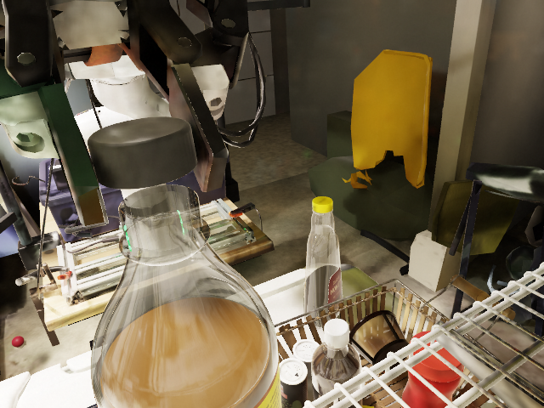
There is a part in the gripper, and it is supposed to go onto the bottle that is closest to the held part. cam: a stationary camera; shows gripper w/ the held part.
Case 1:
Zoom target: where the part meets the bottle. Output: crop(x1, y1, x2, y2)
crop(80, 130, 230, 280)
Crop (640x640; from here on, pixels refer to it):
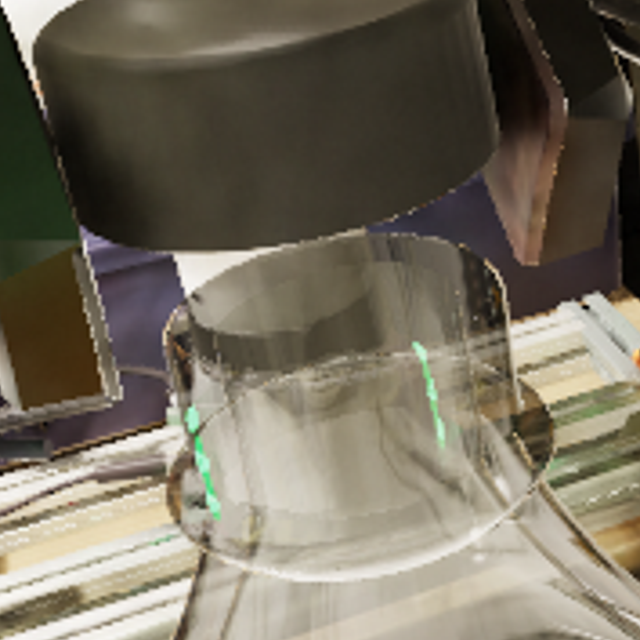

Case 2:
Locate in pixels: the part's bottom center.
(292,167)

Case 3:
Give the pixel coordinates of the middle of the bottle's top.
(331,296)

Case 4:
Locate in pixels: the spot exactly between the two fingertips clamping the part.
(337,267)

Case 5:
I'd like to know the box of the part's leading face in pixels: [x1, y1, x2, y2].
[74, 95, 500, 256]

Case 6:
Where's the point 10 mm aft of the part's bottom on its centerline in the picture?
(262,34)

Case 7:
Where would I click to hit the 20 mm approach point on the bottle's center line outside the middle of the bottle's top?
(275,33)

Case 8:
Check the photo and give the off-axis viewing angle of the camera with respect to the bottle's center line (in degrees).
66°

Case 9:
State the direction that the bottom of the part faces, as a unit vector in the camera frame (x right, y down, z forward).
[0.08, 0.89, 0.45]

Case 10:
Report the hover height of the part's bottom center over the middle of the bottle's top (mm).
9.2 mm

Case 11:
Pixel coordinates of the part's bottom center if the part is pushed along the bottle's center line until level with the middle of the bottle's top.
(317,281)

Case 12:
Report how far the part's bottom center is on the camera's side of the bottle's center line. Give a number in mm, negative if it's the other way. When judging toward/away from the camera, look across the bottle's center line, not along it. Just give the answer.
-3.0

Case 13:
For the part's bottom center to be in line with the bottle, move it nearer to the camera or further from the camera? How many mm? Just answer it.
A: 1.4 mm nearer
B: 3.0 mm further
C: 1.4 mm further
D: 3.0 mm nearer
D

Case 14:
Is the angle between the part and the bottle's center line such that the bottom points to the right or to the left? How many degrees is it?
right, 1°
